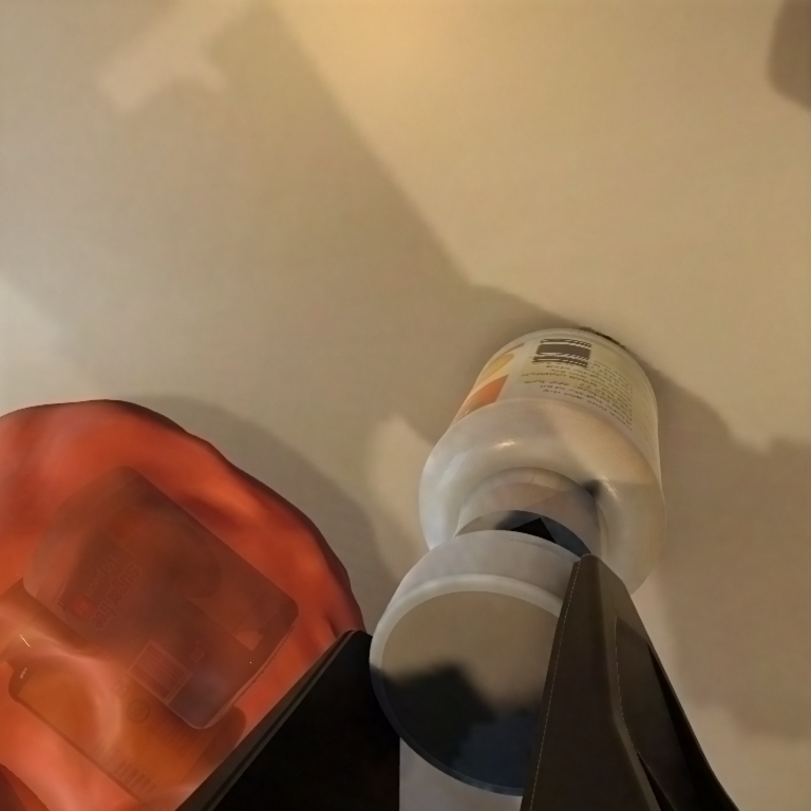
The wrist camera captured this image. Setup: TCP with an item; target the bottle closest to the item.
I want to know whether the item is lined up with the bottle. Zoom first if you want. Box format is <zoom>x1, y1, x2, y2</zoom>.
<zoom>320, 421, 710, 811</zoom>
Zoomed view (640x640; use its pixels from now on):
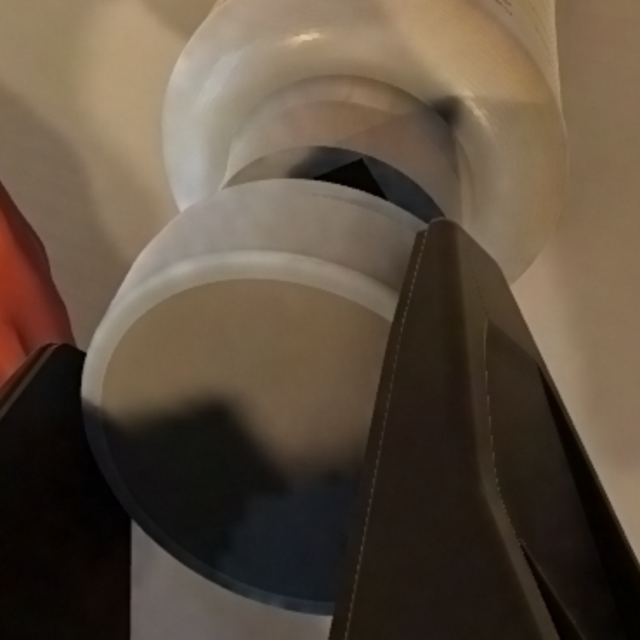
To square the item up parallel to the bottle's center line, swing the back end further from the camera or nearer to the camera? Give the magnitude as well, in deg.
Further, 1°
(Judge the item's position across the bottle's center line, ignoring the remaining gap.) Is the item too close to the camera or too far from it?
Too close
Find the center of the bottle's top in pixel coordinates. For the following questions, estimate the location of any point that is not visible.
(328, 259)
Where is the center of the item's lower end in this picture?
(312, 348)
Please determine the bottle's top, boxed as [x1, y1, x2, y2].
[205, 145, 461, 366]
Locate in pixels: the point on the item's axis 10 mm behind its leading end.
(293, 414)
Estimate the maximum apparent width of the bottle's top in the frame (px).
263 px
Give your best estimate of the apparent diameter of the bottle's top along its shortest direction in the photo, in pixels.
211 px
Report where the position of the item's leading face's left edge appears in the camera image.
(133, 290)
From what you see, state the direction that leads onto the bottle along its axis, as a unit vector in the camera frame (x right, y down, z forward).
[0.29, -0.35, 0.89]
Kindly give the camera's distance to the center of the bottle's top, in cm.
14.7 cm
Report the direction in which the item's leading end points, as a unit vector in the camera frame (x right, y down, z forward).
[0.30, -0.33, 0.89]
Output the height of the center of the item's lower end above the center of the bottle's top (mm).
24.1 mm
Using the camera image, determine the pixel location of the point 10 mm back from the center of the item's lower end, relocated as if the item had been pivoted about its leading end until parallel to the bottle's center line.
(295, 416)
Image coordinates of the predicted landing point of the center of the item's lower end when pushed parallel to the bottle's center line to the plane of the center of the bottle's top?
(343, 218)
